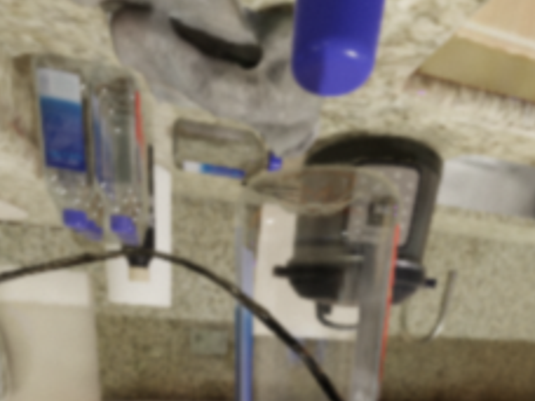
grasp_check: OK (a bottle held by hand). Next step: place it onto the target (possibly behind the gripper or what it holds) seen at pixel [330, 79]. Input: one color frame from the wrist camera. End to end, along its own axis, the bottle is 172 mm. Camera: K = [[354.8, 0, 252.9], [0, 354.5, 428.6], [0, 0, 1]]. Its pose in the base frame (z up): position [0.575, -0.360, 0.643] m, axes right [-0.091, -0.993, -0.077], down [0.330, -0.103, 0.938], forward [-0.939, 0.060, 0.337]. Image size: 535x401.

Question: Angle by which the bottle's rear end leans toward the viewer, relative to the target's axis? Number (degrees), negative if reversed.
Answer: 3
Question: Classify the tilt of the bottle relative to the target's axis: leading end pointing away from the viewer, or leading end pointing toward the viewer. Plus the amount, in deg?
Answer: away, 3 deg
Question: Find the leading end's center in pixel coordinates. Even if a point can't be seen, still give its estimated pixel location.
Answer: (314, 189)
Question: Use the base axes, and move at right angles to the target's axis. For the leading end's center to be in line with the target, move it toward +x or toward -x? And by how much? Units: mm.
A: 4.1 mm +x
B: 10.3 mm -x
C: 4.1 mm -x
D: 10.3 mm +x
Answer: C
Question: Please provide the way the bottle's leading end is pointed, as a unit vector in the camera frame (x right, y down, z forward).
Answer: [0.01, -0.96, -0.28]
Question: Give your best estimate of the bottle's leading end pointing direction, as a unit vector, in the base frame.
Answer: [-0.06, 0.07, -1.00]
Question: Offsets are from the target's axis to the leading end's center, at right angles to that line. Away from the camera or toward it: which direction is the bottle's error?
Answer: Toward the camera.
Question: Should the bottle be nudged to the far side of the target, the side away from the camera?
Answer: Yes
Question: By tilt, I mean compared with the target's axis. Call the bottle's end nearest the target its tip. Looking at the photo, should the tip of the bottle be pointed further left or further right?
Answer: It should be pointed further right.
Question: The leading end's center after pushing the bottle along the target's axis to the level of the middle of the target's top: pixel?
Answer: (328, 72)
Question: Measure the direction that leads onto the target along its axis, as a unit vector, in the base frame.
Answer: [0.00, 0.00, -1.00]
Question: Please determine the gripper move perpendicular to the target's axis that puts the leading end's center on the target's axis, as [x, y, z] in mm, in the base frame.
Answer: [-4.1, -1.2, 0.0]
